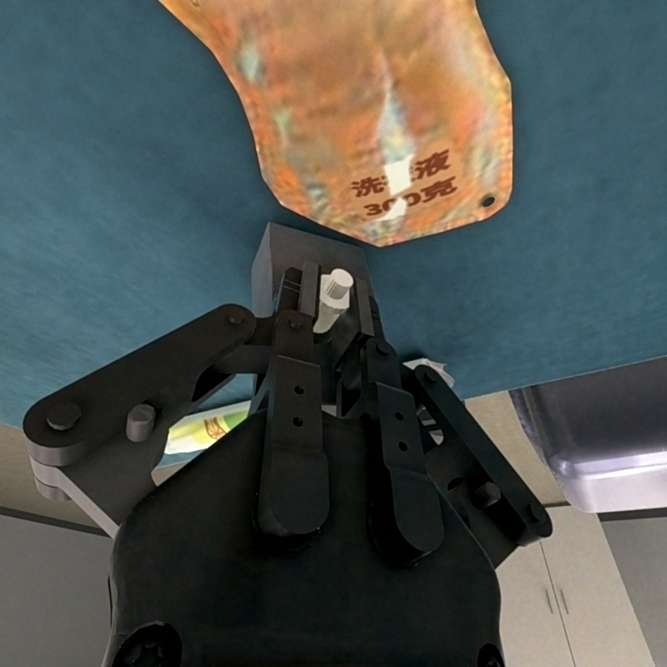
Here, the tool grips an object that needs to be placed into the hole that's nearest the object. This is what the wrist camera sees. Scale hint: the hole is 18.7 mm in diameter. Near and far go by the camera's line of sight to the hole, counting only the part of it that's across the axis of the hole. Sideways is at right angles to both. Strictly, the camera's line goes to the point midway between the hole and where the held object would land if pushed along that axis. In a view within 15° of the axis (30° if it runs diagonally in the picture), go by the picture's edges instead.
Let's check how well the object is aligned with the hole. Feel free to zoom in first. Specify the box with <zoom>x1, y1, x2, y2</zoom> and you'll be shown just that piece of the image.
<zoom>260, 240, 380, 360</zoom>
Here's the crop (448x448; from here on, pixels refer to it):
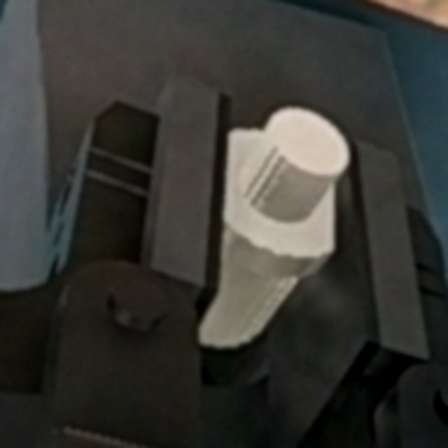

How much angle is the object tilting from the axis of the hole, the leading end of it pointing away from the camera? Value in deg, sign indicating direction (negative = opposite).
0

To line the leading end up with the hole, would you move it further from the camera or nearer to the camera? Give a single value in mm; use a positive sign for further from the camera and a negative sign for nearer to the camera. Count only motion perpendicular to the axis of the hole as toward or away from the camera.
-0.1

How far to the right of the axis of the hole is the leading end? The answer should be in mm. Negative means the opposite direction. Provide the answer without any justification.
-1.7
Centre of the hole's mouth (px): [207, 322]
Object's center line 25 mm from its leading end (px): [297, 159]
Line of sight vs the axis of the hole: 44 degrees
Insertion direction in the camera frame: [-0.42, 0.56, 0.71]
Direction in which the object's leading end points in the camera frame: [-0.42, 0.56, 0.72]
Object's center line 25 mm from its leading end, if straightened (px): [297, 158]
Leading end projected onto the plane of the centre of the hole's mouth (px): [195, 314]
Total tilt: 0 degrees
